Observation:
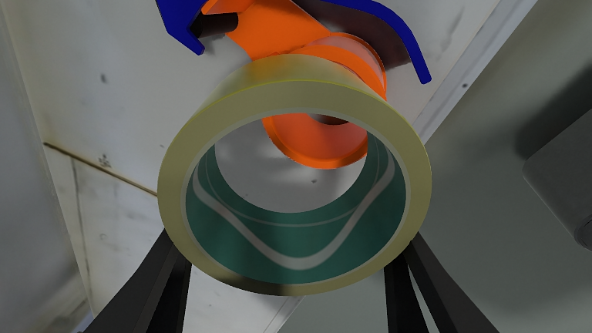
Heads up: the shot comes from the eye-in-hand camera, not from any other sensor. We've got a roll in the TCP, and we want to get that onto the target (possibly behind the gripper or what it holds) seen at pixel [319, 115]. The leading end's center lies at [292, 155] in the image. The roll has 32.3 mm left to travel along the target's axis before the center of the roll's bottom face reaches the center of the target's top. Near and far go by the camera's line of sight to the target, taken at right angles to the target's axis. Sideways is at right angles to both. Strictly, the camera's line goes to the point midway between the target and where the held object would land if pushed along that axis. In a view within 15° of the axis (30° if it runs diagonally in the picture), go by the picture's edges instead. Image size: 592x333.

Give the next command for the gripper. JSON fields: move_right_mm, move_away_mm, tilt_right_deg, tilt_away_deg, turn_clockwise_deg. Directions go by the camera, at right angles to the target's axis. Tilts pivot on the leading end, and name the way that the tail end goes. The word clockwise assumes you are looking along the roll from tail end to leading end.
{"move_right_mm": 2.7, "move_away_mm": -11.3, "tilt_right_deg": -16, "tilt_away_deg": 9, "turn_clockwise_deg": 0}

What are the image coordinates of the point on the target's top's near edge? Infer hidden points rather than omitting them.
[352, 54]

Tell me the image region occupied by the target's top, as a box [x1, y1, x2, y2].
[259, 46, 386, 169]

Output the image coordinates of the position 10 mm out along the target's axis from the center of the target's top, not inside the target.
[315, 122]

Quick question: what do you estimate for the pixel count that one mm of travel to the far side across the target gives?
1.6

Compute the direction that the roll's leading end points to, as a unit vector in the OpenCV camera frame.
[-0.05, -0.52, 0.85]
